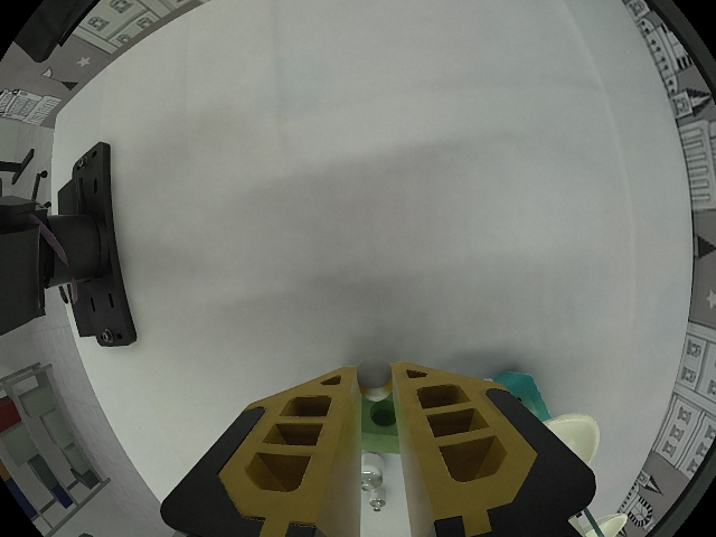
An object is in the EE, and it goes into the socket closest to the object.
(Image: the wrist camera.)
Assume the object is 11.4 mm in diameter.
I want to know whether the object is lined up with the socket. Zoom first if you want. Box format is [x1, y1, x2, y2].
[300, 350, 420, 470]
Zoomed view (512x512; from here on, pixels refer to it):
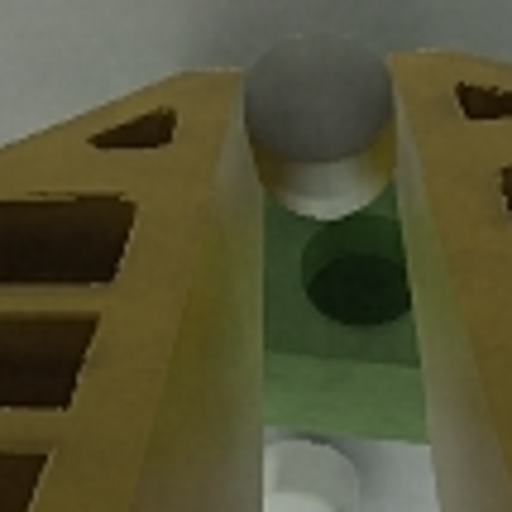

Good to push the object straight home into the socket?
No. Swing the object's tail end 2.6 degrees to the right and 2.5 degrees further from the camera, pivoting on its leading end. Move the object 3.2 mm to the right and 4.0 mm further from the camera. Then push it straight in.
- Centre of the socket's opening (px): [364, 269]
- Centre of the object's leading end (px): [331, 197]
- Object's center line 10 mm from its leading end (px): [324, 147]
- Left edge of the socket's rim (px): [299, 268]
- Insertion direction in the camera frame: [0.06, 0.79, 0.62]
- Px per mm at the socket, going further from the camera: 8.5
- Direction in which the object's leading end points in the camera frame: [0.11, 0.76, 0.64]
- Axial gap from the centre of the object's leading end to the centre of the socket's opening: 25.7 mm
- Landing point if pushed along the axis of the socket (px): [332, 303]
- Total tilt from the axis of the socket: 3.5 degrees
